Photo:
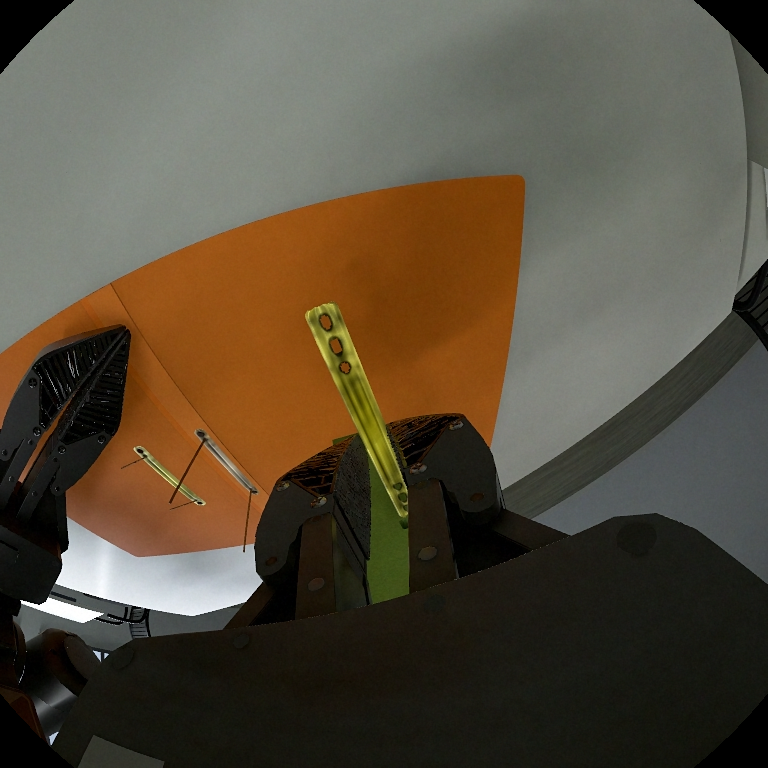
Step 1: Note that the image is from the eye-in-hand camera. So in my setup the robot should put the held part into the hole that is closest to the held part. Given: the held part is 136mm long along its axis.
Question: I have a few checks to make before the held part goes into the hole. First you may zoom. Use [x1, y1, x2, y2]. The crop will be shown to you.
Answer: [370, 440, 470, 540]
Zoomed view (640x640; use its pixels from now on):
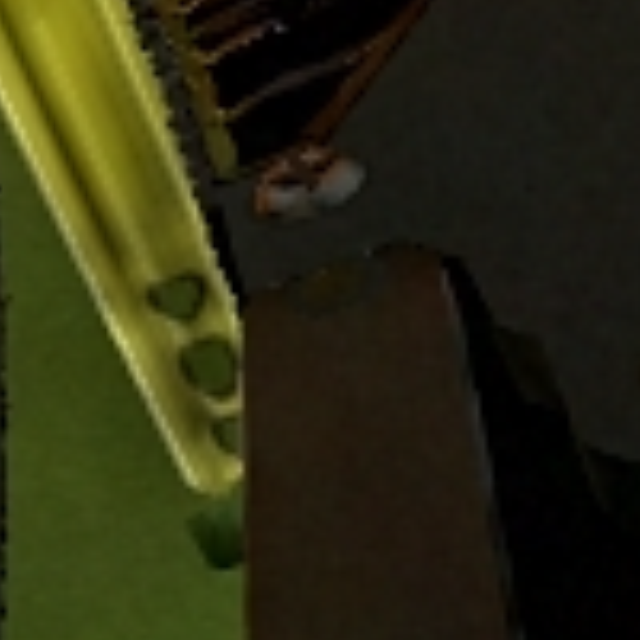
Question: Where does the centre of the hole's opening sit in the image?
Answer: (282, 519)
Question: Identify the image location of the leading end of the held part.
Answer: (260, 475)
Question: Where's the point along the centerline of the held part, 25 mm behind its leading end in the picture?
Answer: (189, 321)
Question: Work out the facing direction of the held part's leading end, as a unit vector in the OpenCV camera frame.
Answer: [0.30, 0.80, 0.52]
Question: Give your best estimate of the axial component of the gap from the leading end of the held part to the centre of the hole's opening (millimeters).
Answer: 7
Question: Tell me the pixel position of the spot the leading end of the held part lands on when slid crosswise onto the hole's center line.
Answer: (276, 495)
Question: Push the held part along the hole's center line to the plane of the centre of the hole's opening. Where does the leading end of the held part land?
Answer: (267, 500)
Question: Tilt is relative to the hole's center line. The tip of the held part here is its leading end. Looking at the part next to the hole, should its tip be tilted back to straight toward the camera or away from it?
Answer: Its tip should be tilted back away from the camera.
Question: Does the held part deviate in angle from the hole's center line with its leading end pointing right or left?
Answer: right
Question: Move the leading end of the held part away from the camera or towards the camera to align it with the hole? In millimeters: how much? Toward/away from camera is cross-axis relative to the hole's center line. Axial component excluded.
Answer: 2 mm towards
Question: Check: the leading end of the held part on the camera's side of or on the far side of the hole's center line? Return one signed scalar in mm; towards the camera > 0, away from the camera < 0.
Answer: -2
